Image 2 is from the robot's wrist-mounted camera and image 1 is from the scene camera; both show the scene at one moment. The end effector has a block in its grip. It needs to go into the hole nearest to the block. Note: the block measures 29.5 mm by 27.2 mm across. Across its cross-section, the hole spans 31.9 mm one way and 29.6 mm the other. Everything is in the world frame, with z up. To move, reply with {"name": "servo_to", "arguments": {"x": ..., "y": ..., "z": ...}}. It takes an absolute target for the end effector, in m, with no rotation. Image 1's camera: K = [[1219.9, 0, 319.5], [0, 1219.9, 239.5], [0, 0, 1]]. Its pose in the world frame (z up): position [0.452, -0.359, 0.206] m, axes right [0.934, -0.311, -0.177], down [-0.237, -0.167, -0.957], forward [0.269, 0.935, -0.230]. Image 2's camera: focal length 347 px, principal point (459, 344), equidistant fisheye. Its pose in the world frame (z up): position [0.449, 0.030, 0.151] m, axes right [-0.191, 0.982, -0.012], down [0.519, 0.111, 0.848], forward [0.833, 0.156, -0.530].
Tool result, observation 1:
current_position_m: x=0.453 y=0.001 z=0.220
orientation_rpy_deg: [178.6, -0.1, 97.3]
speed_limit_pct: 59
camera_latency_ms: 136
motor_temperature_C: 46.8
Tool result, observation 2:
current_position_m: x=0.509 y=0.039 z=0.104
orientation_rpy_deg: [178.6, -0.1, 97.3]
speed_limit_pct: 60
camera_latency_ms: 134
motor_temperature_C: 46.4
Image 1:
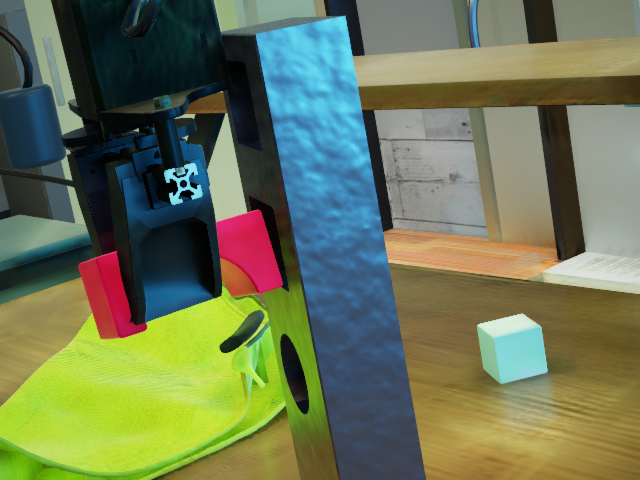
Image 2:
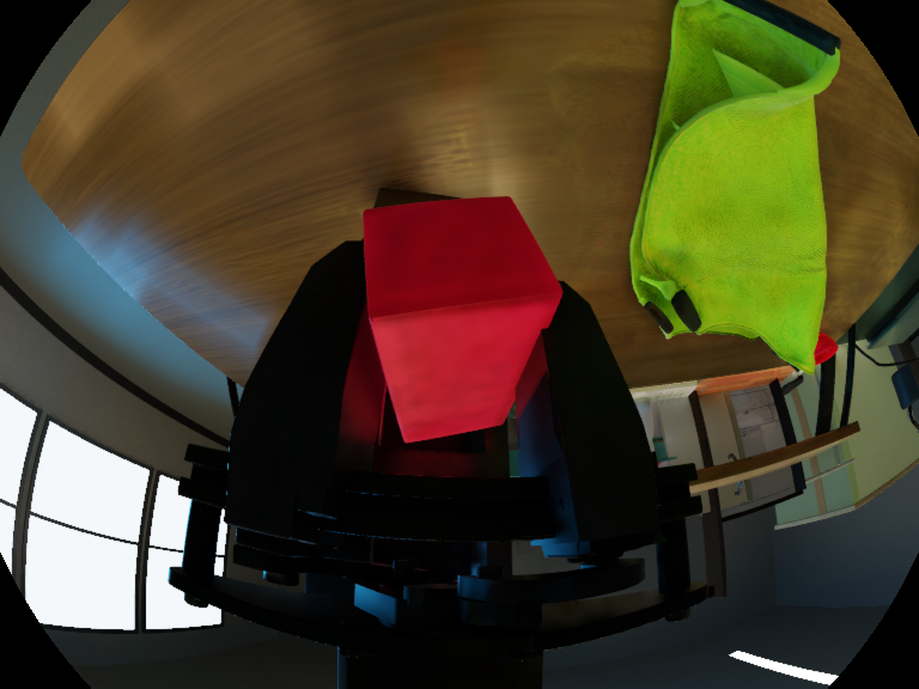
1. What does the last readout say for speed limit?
60%
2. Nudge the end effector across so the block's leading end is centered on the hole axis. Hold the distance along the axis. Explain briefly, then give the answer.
Now at x=0.509 y=0.039 z=0.104
Move by x=0.000 y=-0.003 z=0.003
x: 0.509 + 0.000 = 0.509
y: 0.039 - 0.003 = 0.036
z: 0.104 + 0.003 = 0.107
=> {"name": "servo_to", "arguments": {"x": 0.509, "y": 0.036, "z": 0.107}}
